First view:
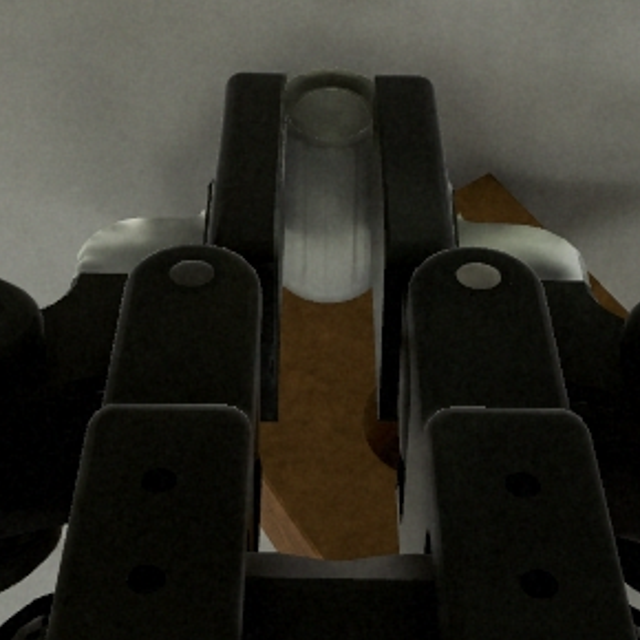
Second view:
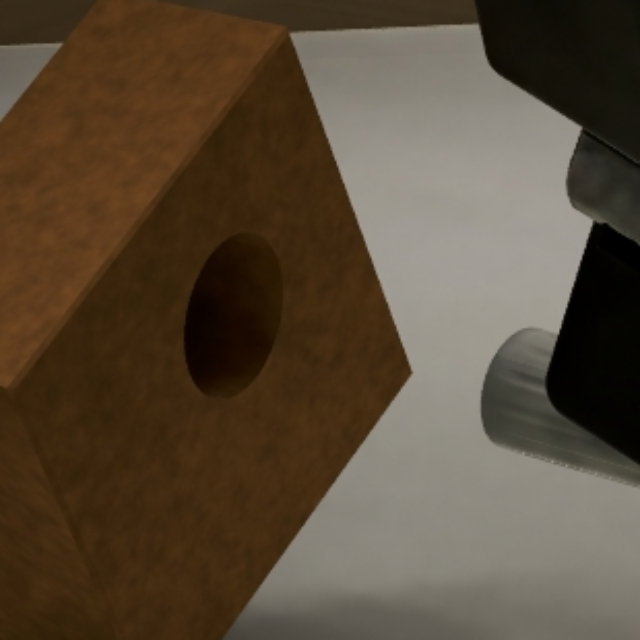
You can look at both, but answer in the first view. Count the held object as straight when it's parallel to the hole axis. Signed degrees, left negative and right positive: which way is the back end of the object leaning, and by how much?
+7°
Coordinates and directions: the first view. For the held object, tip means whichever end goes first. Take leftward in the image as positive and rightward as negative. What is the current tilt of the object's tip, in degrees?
7°
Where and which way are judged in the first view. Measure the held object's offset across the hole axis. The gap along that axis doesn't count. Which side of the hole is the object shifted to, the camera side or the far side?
The far side, 5.6 mm.
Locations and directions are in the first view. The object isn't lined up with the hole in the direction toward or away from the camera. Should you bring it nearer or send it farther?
Nearer
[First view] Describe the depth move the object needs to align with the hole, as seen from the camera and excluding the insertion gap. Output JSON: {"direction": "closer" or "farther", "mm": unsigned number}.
{"direction": "closer", "mm": 5.6}
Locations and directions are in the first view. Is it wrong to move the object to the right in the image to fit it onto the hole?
No
